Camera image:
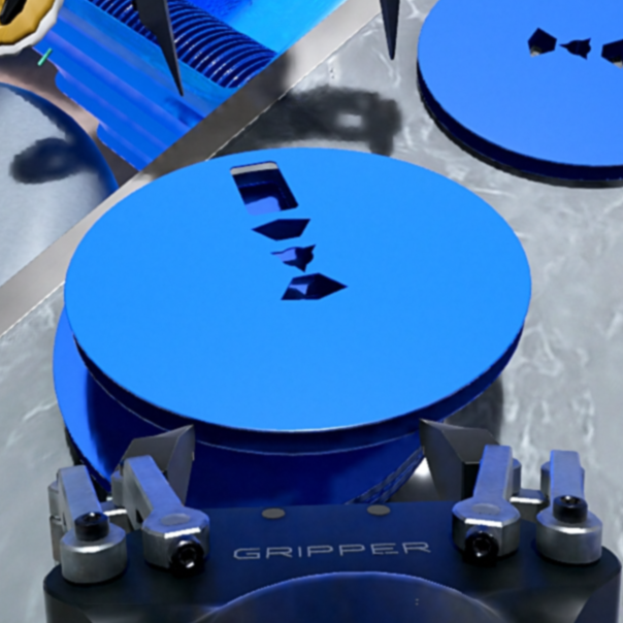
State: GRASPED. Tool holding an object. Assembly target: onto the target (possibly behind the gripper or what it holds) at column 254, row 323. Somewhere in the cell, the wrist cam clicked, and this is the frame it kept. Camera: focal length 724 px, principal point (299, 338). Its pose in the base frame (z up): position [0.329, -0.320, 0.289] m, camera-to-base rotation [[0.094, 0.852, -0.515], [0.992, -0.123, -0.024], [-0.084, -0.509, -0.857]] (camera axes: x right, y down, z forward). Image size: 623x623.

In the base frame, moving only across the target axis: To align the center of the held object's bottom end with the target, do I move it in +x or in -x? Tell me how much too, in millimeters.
+x, 0.3 mm
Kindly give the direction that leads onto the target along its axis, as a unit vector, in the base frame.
[0.00, 0.00, -1.00]
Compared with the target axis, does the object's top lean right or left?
Right
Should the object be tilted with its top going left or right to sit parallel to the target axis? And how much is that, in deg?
Left, 6.4°
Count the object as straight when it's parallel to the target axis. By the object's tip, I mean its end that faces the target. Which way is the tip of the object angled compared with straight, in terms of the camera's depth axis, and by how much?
Toward the camera, 16.1°
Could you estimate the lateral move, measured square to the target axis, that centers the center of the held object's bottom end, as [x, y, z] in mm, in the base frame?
[0.3, -21.3, 0.0]
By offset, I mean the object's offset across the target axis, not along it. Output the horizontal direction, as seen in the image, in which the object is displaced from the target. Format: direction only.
right
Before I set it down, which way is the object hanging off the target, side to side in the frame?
Right
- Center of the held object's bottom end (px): (297, 280)
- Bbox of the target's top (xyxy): [53, 172, 462, 526]
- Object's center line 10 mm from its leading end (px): (296, 259)
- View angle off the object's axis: 52.3°
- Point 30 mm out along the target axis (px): (244, 284)
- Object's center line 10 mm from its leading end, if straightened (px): (295, 265)
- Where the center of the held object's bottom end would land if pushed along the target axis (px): (302, 317)
